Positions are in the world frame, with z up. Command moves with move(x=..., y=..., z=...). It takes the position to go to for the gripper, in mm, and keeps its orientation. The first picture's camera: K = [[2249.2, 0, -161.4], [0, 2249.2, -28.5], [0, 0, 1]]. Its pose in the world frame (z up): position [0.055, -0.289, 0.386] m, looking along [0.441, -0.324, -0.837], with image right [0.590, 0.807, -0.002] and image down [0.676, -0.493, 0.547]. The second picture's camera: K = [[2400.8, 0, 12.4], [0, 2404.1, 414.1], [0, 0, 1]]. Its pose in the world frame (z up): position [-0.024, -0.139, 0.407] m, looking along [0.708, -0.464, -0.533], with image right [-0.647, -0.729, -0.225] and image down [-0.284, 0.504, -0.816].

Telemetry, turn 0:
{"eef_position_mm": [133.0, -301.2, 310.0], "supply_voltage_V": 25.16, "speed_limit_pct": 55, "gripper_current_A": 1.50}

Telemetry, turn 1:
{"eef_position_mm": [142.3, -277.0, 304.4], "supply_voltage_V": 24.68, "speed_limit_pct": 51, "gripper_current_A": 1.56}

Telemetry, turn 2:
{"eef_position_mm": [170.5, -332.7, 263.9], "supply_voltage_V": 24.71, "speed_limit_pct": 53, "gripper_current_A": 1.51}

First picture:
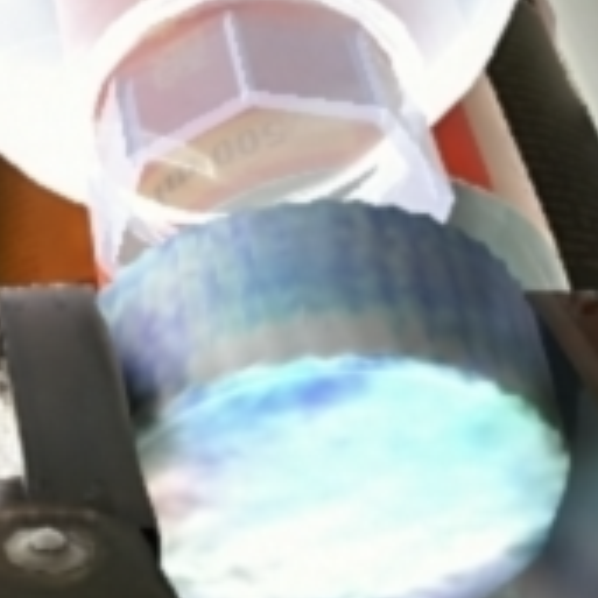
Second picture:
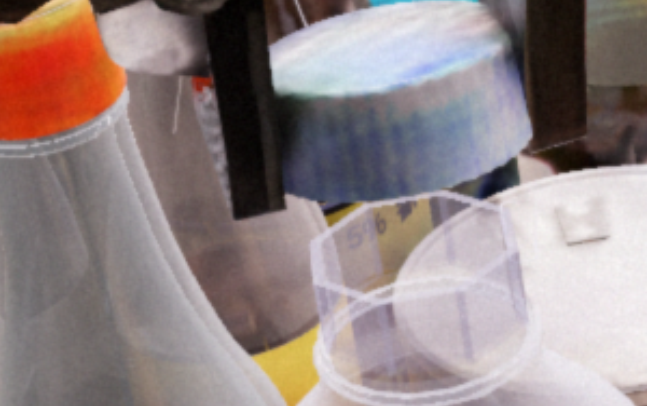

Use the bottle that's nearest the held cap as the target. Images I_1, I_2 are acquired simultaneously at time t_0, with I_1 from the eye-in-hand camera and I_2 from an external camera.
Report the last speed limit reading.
53%
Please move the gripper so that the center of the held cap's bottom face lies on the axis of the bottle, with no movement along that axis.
move(x=170.7, y=-332.4, z=263.9)
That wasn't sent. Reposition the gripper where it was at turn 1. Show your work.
Now at [170.5, -332.7, 263.9]
Move by [-28.2, 55.7, 40.5]
x: 170.5 - 28.2 = 142.3
y: -332.7 + 55.7 = -277.0
z: 263.9 + 40.5 = 304.4
So: move(x=142.3, y=-277.0, z=304.4)
